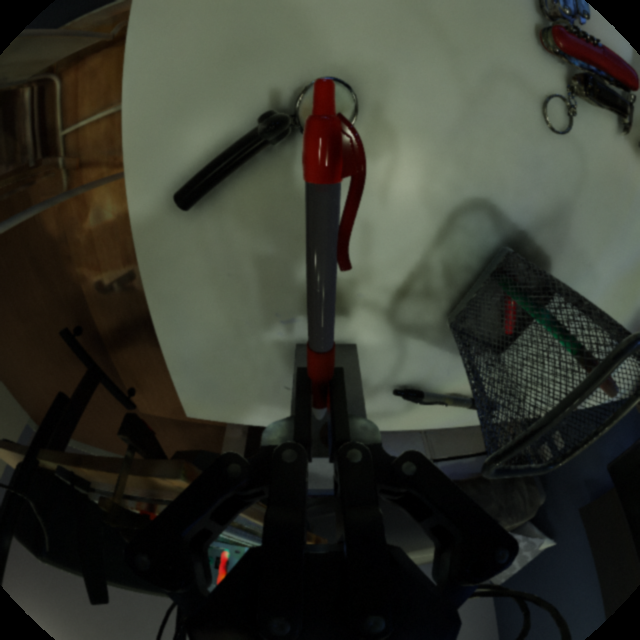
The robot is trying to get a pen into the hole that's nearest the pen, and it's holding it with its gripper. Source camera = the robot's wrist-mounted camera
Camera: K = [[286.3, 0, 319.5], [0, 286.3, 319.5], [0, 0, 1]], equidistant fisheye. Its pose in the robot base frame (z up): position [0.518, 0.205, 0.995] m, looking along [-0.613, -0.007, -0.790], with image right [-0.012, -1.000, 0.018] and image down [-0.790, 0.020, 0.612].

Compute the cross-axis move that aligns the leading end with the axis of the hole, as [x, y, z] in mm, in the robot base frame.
[-0.3, -10.3, 8.4]
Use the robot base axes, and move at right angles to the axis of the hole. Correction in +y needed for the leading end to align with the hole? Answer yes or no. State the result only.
no
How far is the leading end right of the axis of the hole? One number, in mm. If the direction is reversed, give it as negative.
-11.1
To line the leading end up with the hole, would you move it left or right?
right
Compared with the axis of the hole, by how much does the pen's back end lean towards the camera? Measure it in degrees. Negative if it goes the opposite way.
2.3
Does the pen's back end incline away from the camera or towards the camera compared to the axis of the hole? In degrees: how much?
towards, 2.3°
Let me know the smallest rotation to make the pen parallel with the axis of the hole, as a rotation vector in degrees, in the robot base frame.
[0, 2, 0]
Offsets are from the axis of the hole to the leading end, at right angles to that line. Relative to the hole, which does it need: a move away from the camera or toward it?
toward
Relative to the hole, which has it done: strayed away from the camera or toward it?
away
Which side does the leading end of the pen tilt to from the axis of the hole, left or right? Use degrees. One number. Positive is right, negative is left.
-0.2
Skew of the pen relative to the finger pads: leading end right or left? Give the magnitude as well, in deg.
right, 0.3°
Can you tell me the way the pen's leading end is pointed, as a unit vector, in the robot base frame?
[-1.00, 0.02, -0.04]
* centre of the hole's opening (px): (339, 434)
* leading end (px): (319, 416)
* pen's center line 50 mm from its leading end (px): (320, 351)
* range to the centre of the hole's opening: 15.3 cm
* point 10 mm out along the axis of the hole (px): (340, 424)
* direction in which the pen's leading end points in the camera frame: [-0.01, 0.76, 0.64]
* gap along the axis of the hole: 5.0 mm
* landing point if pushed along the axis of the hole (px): (319, 421)
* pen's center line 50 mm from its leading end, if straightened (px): (320, 347)
